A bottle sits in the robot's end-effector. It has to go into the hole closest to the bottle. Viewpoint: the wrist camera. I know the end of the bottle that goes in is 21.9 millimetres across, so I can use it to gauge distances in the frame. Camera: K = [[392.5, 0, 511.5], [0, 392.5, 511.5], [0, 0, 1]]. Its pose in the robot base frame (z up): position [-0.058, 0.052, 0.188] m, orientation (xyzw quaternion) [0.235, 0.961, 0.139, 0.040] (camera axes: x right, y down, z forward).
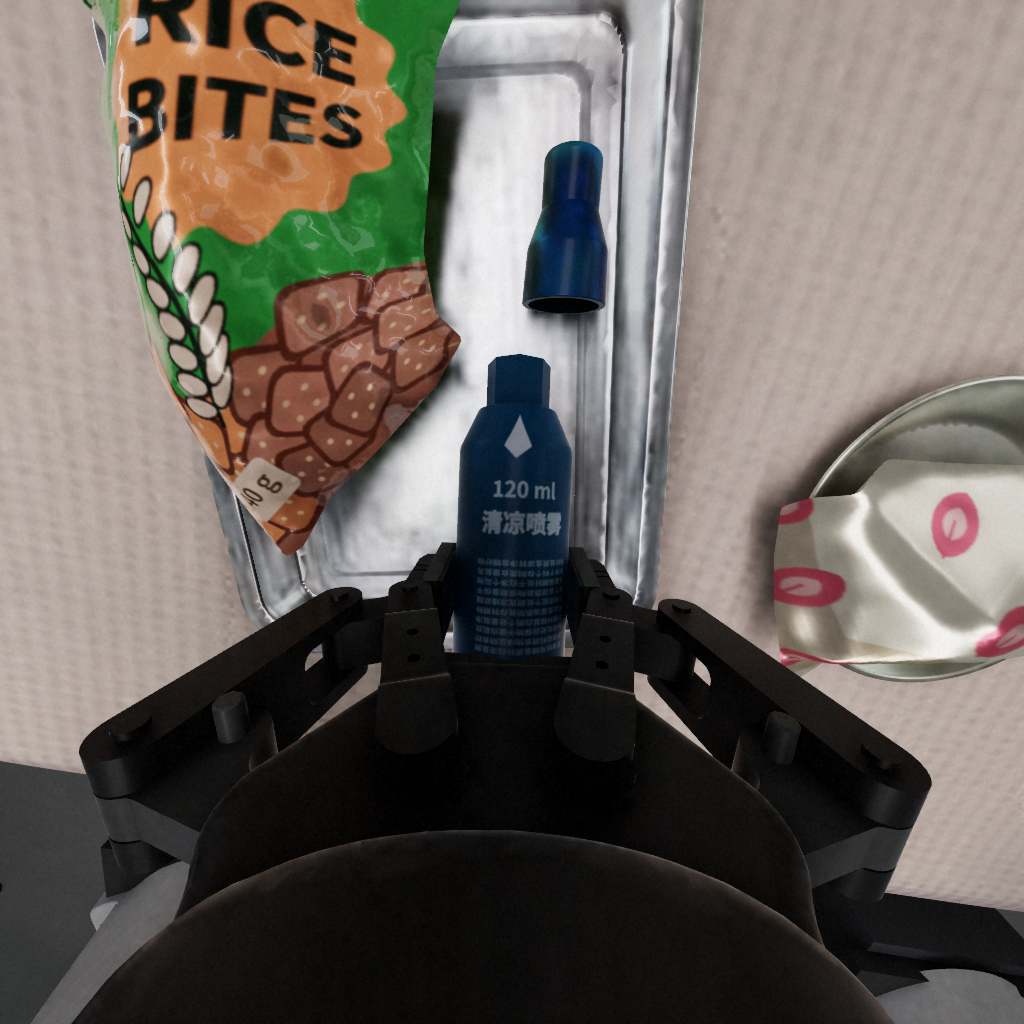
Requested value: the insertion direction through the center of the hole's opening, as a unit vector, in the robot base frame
[-0.50, -0.87, 0.00]
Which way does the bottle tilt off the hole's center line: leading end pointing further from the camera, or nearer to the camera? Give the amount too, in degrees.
further, 16°
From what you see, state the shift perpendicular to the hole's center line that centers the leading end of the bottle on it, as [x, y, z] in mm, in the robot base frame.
[-12.6, 7.3, 3.2]
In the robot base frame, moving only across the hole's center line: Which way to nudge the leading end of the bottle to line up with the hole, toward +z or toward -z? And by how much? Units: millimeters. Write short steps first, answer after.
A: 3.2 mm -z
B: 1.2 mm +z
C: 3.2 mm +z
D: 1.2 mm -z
Move to the right ≈ 14.7 mm, along [-0.87, 0.50, 0.05]
Move further from the camera ≈ -2.5 mm, along [-0.04, 0.03, -1.00]
z: 14.7 × 0.05 + -2.5 × -1.0 = 3.2 mm
Answer: C
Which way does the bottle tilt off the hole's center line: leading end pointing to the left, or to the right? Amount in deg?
left, 1°
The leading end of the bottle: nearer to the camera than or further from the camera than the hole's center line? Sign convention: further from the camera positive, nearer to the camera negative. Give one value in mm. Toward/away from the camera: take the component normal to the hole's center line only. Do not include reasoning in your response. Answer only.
2.5
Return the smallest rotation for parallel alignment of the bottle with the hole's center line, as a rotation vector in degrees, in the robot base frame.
[-14, 8, 0]
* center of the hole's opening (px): [563, 306]
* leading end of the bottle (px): [519, 366]
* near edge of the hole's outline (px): [565, 297]
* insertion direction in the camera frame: [0.04, -0.96, -0.29]
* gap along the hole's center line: 20.4 mm
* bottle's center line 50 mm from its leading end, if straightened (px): [513, 494]
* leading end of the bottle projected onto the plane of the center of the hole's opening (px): [522, 306]
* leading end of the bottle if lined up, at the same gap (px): [558, 367]
